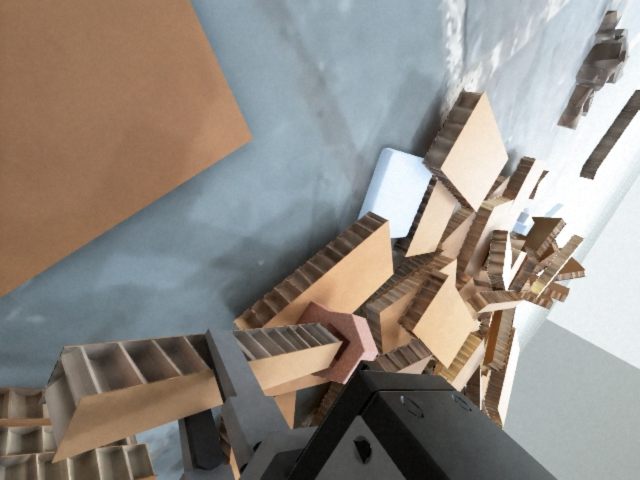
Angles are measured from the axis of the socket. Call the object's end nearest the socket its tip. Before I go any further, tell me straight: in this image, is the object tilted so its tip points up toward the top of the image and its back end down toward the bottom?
Yes
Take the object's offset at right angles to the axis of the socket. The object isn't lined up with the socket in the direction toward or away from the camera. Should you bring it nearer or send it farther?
Nearer
